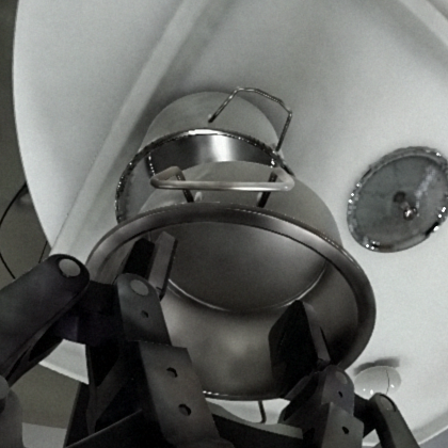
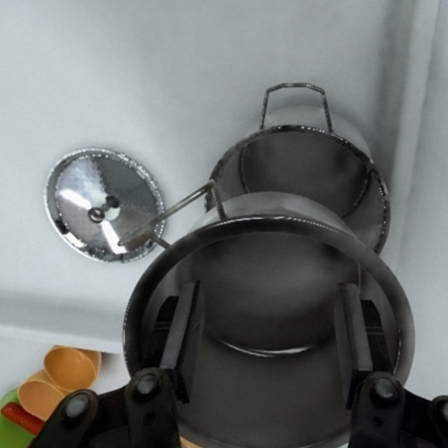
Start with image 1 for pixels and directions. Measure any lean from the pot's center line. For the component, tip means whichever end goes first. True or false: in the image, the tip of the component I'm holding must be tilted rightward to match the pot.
False
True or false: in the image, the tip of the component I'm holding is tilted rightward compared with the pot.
True
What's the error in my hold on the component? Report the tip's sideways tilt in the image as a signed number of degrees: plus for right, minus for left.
8°
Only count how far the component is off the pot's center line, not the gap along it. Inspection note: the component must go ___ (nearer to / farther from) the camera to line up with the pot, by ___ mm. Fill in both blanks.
Farther from, 8.2 mm
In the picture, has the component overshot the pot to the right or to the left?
It has overshot to the right.
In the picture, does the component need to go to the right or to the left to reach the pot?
It needs to go to the left.
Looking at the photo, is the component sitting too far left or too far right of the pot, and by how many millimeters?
Too far right, 13.5 mm
